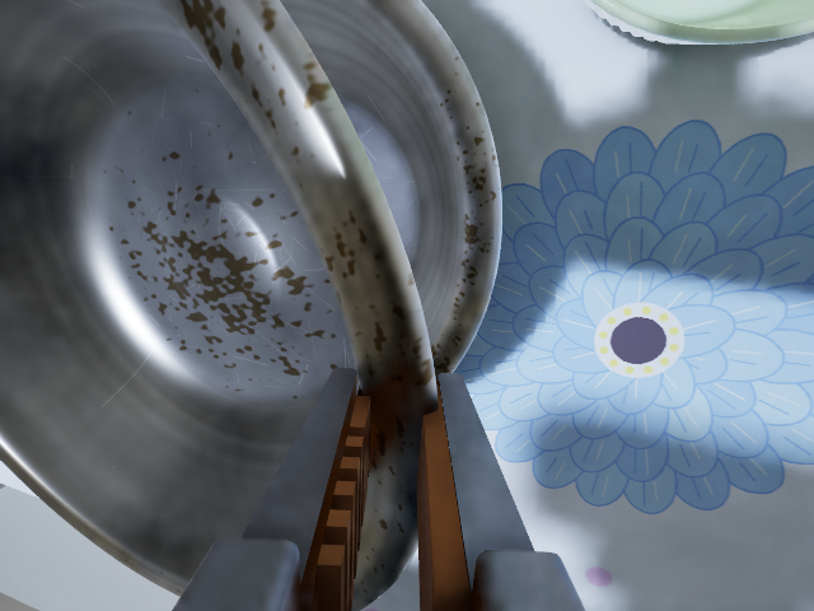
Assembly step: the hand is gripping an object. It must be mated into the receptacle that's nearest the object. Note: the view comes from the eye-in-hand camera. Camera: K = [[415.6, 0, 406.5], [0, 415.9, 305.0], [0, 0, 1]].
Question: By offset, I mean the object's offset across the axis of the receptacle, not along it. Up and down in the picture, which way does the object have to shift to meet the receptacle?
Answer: Up
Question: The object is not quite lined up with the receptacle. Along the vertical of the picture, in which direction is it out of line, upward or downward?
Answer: Downward
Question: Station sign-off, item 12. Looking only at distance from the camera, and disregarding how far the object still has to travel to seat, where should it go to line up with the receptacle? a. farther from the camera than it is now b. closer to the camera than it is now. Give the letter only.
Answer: a
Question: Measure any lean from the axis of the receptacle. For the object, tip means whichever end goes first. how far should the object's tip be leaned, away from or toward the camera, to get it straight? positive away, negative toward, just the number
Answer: +8°
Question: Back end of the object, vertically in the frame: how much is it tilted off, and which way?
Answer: 8°, down
